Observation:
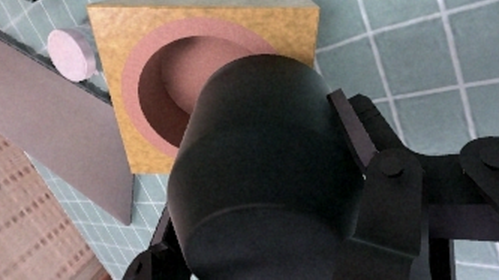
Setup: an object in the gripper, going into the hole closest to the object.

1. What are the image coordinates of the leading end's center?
(265,119)
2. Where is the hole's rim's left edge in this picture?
(137,91)
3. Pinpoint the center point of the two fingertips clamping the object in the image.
(265,143)
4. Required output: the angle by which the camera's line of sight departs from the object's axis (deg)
36 deg
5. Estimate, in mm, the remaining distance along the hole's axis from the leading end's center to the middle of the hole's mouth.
5.3 mm
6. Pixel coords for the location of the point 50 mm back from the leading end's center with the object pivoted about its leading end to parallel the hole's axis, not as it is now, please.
(267,207)
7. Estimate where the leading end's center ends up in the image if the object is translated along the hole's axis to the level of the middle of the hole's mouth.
(265,113)
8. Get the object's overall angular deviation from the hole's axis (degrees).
1 deg
